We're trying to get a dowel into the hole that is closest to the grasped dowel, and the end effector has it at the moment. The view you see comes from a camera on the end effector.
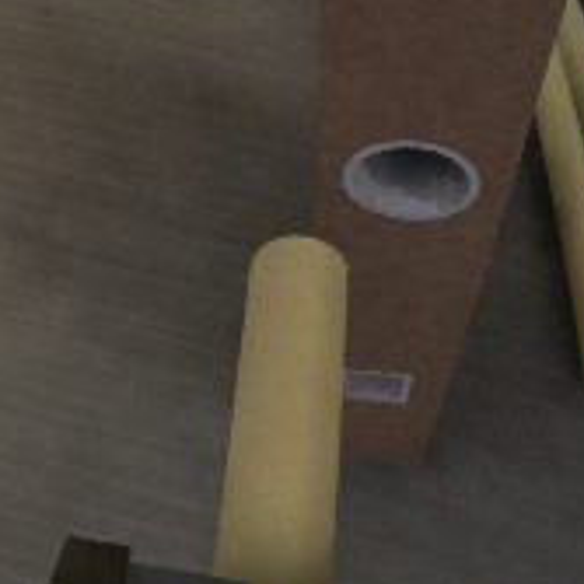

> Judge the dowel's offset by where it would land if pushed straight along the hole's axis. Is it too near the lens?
Yes
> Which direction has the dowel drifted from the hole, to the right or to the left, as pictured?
It has drifted to the left.
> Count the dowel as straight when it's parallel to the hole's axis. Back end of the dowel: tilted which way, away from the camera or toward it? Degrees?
Toward the camera, 14°
